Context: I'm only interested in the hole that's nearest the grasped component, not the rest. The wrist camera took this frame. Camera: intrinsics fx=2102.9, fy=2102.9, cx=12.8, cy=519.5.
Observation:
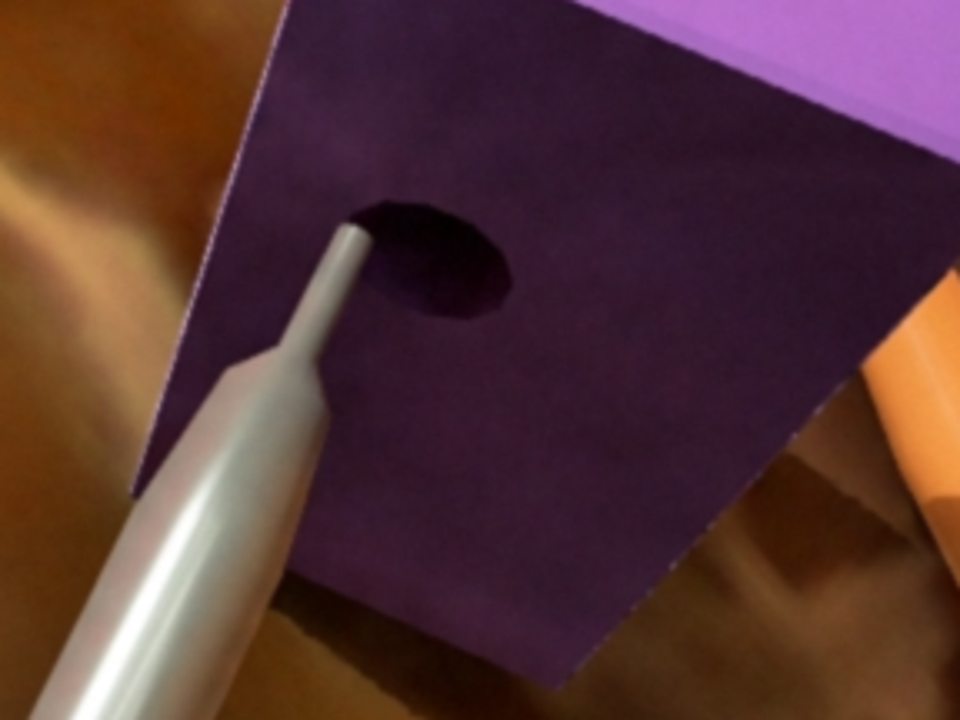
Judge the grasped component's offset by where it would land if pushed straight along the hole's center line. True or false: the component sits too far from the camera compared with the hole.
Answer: False
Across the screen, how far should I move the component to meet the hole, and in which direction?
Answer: 3.1 mm to the right
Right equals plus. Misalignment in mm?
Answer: -3.1 mm
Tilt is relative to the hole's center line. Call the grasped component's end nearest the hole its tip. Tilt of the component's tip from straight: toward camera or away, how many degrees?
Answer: Toward, 10°
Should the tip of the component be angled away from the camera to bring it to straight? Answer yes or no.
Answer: yes
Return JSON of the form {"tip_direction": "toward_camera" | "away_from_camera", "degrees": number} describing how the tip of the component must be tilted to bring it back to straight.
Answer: {"tip_direction": "away_from_camera", "degrees": 10}
